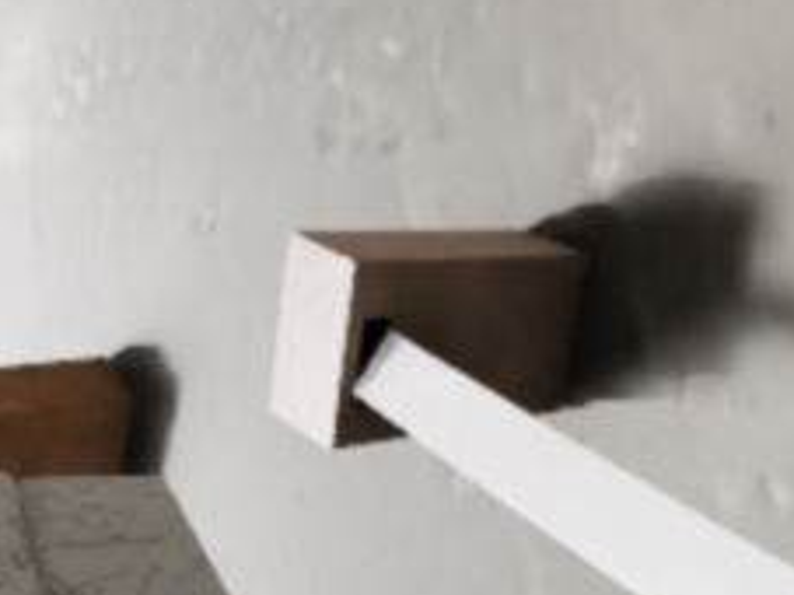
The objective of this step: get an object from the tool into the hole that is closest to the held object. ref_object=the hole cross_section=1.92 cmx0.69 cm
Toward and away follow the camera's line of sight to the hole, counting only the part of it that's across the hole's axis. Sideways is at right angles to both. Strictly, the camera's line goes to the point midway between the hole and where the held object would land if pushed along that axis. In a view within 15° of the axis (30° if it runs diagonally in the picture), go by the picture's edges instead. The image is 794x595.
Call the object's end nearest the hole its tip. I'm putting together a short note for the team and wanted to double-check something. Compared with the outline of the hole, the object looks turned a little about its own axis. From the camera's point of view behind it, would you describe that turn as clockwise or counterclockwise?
Clockwise

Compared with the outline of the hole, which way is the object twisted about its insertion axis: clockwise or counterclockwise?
It's twisted clockwise.

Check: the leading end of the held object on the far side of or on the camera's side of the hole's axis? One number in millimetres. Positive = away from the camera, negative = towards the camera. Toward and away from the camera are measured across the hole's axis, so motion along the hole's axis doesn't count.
-0.4

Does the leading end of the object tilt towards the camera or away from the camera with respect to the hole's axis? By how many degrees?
10° away

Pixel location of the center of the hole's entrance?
(371, 364)

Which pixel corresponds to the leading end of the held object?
(374, 362)

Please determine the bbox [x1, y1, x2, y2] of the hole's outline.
[352, 316, 392, 412]

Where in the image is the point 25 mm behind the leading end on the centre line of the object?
(438, 405)

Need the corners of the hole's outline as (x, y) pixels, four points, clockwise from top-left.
(363, 318), (392, 316), (379, 408), (352, 412)

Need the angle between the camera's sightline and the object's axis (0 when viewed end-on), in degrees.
33

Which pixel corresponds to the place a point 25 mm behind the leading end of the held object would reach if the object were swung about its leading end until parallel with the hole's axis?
(457, 407)

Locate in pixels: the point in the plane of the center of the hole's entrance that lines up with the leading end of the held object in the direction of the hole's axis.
(372, 361)
